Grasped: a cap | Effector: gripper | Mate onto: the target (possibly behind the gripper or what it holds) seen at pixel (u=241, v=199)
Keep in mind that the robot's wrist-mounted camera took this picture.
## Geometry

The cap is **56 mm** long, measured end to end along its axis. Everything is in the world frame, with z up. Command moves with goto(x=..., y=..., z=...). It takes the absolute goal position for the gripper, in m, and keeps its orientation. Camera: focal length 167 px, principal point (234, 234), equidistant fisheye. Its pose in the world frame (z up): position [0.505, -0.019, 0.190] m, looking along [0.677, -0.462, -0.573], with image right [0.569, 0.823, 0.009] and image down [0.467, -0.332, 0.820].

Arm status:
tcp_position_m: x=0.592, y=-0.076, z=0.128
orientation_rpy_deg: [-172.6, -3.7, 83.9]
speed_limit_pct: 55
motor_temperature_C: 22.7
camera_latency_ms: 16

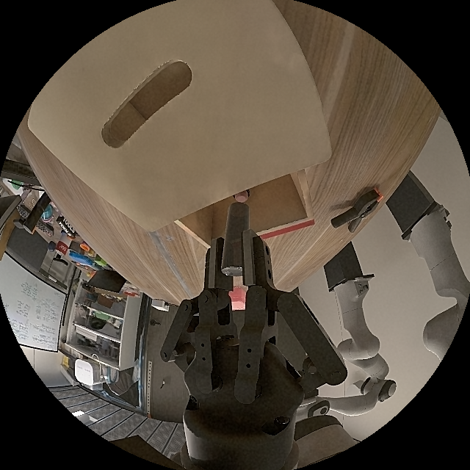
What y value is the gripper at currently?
-0.076
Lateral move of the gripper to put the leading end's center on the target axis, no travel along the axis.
goto(x=0.591, y=-0.072, z=0.128)
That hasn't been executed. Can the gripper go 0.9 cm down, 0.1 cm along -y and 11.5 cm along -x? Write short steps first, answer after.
Now at x=0.592, y=-0.076, z=0.128
Move by x=-0.115, y=-0.001, z=-0.009
x: 0.592 - 0.115 = 0.477
y: -0.076 - 0.001 = -0.077
z: 0.128 - 0.009 = 0.119
Answer: goto(x=0.477, y=-0.077, z=0.119)
